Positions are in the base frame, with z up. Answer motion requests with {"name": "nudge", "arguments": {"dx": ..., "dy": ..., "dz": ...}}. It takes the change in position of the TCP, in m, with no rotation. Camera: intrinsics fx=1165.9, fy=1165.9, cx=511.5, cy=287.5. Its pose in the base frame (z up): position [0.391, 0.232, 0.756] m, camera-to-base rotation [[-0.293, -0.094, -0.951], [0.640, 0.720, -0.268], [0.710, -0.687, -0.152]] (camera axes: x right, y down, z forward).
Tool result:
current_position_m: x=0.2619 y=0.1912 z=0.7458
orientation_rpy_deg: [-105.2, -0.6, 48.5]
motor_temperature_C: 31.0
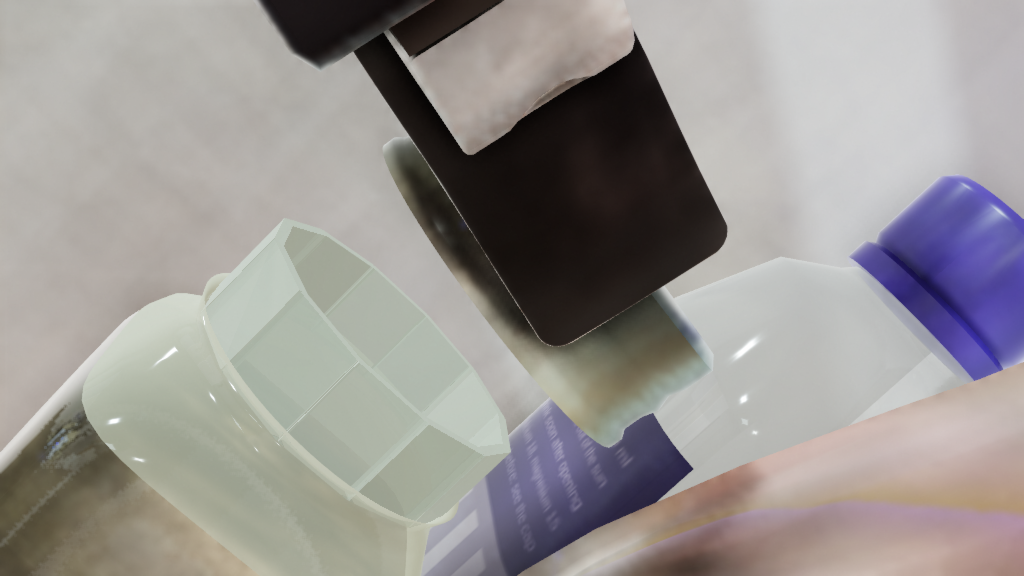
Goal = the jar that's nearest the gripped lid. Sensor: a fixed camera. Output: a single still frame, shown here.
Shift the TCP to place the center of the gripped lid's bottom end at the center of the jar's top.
{"name": "nudge", "arguments": {"dx": 0.0030, "dy": -0.0045, "dz": -0.0120}}
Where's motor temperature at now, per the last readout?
31.0 C
